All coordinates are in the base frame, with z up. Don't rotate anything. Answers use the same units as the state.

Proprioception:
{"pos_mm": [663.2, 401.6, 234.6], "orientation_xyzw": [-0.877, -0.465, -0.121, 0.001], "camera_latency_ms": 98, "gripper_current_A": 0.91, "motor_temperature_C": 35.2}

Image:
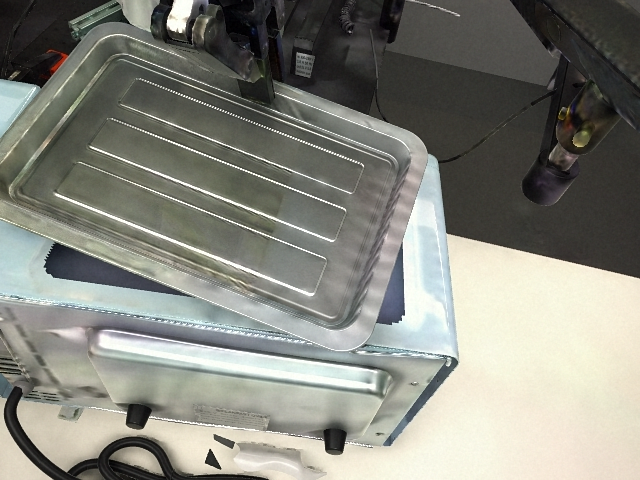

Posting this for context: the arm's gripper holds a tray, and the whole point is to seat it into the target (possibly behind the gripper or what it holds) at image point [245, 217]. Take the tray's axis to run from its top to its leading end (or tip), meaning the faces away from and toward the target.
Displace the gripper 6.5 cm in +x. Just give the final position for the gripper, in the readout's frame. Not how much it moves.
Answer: [728.2, 401.6, 234.6]
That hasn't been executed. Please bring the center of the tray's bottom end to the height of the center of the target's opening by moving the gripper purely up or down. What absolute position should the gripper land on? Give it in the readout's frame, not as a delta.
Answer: [663.2, 401.6, 195.8]
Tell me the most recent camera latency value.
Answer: 98 ms
